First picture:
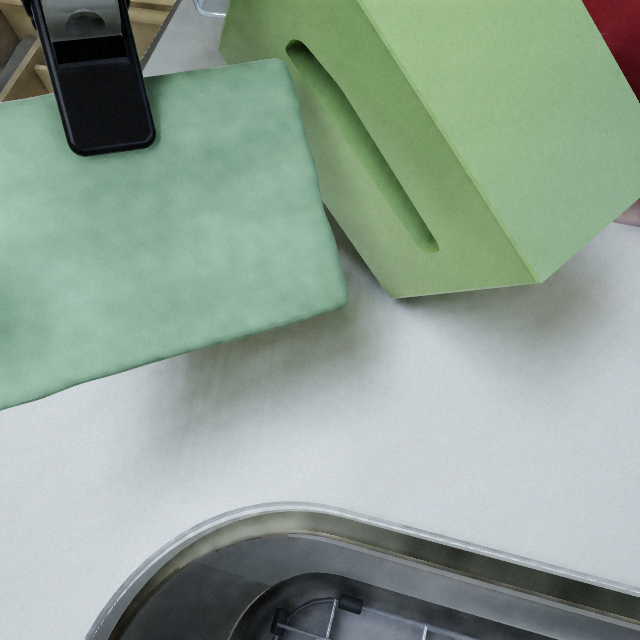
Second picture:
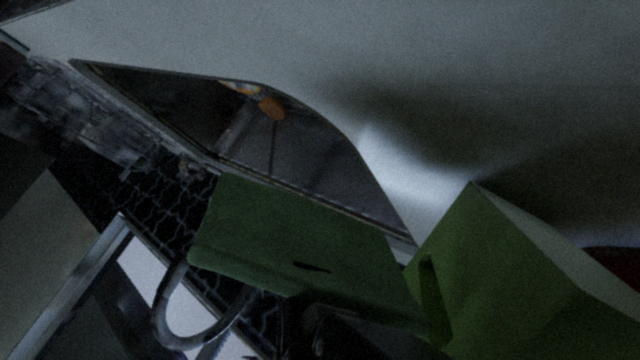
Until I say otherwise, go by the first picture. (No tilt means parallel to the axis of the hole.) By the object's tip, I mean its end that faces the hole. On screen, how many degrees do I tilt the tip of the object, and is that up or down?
20.8°, up
